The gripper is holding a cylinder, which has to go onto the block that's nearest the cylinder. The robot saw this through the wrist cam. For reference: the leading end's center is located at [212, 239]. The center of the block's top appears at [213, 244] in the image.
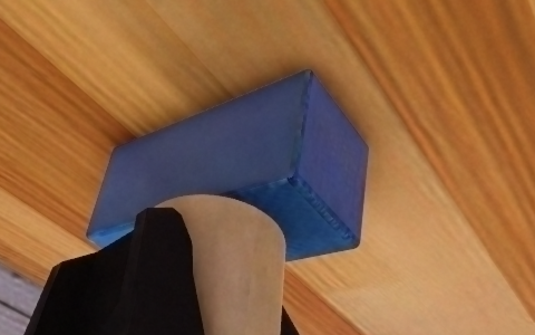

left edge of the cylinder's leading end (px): [140, 227]
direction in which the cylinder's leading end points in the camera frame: [0.12, -0.84, 0.53]
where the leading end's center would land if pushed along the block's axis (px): [220, 202]
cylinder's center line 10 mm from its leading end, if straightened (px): [203, 283]
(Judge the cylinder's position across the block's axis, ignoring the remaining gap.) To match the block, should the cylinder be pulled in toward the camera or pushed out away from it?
Pushed out
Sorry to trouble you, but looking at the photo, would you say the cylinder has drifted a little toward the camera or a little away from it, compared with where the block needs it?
toward
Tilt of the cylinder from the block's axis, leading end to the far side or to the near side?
far side
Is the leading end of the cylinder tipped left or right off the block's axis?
left
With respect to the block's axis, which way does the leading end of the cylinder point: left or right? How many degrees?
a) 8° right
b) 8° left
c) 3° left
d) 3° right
c
